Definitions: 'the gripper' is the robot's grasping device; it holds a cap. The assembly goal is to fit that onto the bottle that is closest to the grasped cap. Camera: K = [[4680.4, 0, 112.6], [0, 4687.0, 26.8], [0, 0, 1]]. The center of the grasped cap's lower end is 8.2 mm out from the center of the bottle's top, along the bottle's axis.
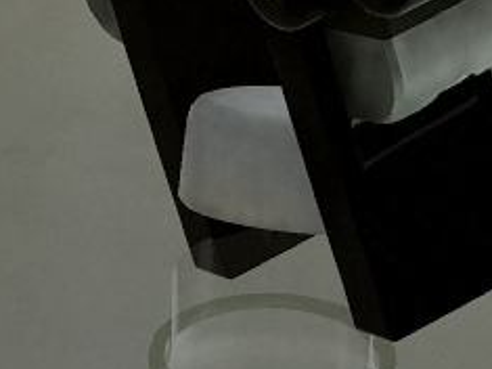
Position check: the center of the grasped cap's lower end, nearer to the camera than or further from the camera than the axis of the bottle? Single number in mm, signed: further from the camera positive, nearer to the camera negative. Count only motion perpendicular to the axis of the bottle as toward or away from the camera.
0.9

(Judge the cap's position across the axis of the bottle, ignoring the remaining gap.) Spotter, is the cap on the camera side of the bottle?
No

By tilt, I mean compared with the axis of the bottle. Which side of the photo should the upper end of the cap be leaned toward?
The left.

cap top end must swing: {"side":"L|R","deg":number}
{"side":"L","deg":3.3}

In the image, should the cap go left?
Yes

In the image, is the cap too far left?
No

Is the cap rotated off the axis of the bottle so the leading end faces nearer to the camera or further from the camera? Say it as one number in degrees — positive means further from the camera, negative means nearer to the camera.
-19.0
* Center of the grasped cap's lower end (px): [306, 210]
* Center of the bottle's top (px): [274, 277]
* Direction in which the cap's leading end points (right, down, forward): [-0.08, 0.99, 0.15]
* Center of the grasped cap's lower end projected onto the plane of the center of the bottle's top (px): [305, 274]
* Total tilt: 19.3 degrees
